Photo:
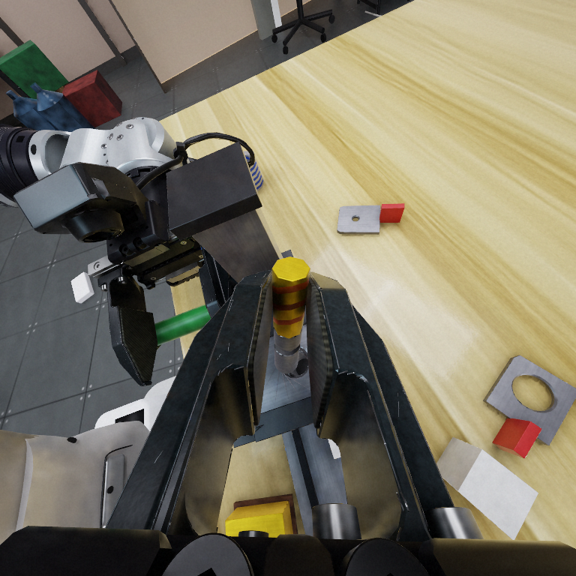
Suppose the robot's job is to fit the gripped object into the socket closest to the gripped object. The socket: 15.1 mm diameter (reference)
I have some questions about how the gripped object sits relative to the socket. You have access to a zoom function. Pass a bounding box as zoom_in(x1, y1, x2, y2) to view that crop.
zoom_in(230, 310, 330, 410)
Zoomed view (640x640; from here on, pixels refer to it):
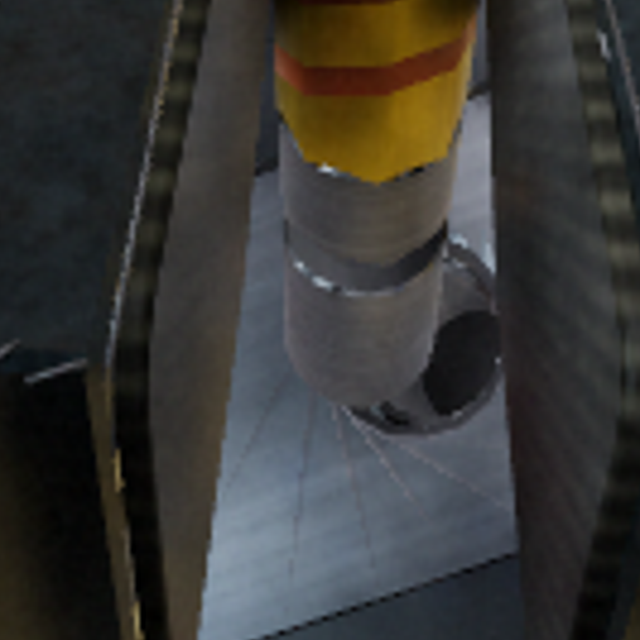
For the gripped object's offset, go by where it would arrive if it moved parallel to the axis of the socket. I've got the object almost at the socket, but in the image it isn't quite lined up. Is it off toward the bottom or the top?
bottom
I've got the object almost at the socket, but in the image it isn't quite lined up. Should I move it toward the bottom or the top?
top
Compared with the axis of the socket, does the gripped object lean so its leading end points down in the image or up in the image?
Down
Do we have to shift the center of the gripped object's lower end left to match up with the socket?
No
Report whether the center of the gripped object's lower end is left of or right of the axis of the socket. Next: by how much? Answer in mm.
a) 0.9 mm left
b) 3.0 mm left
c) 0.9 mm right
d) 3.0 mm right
b
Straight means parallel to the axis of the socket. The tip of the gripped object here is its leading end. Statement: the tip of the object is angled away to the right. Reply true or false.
false
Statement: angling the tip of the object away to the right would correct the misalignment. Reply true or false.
true
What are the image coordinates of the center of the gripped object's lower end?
(358, 349)
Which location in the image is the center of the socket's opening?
(413, 334)
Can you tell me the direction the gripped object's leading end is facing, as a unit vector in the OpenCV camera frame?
[-0.03, 0.71, 0.71]
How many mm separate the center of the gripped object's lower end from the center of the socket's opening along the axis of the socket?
Hard to tell from nearly end-on: probably 0 to 12 mm. A look from the side would help.
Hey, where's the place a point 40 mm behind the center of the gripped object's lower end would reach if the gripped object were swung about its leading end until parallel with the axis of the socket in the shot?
(198, 276)
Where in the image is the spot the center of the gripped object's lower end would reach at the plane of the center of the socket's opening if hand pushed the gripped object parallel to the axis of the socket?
(380, 358)
